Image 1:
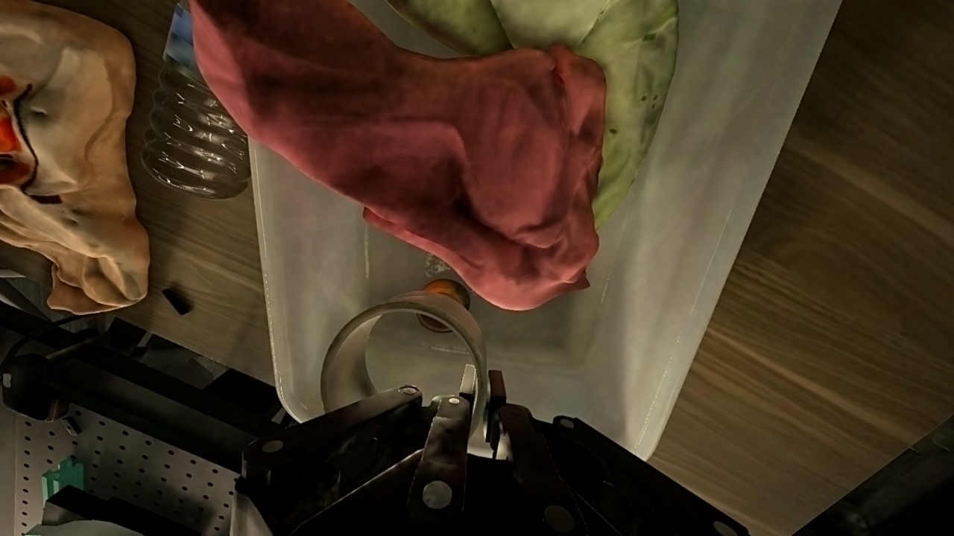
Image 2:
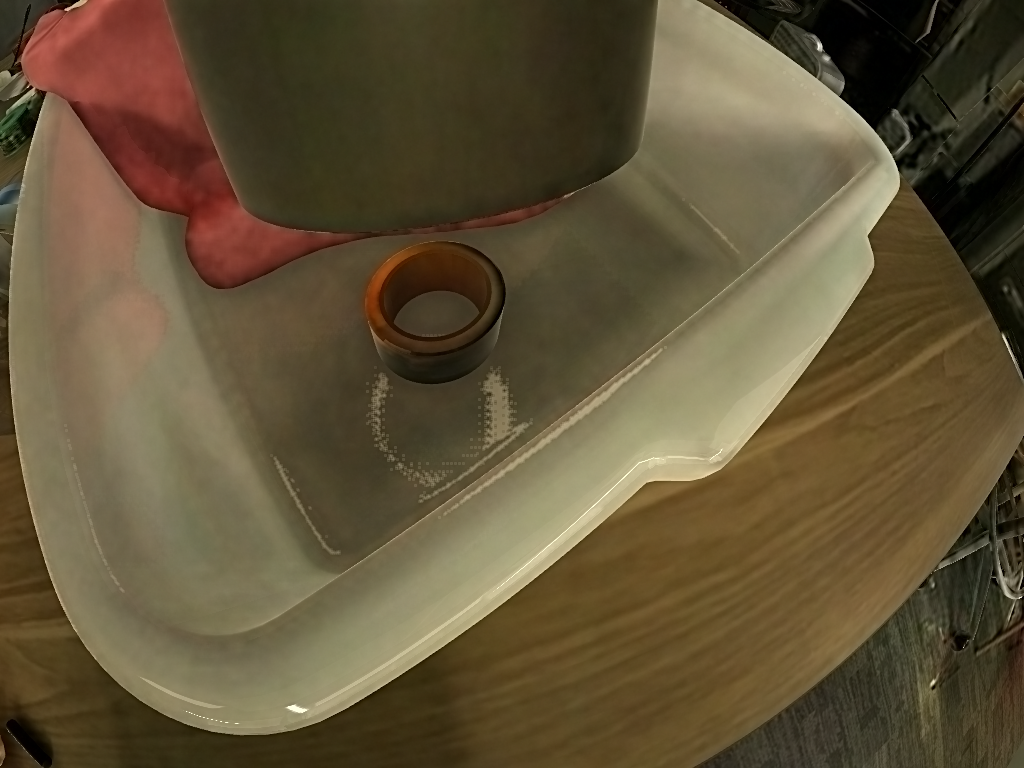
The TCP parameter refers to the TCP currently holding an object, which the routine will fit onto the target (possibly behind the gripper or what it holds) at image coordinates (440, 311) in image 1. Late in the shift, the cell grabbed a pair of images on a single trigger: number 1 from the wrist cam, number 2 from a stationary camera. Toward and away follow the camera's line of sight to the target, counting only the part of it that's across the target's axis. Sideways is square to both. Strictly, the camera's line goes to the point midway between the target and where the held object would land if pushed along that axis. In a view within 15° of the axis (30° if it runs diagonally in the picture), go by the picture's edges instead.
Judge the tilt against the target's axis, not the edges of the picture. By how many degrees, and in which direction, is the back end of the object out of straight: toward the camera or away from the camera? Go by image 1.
15°, toward the camera
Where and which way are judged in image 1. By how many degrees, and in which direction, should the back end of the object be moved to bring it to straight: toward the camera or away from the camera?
15°, away from the camera
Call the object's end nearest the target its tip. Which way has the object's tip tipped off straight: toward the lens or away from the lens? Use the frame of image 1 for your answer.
Away from the lens, by 15°.
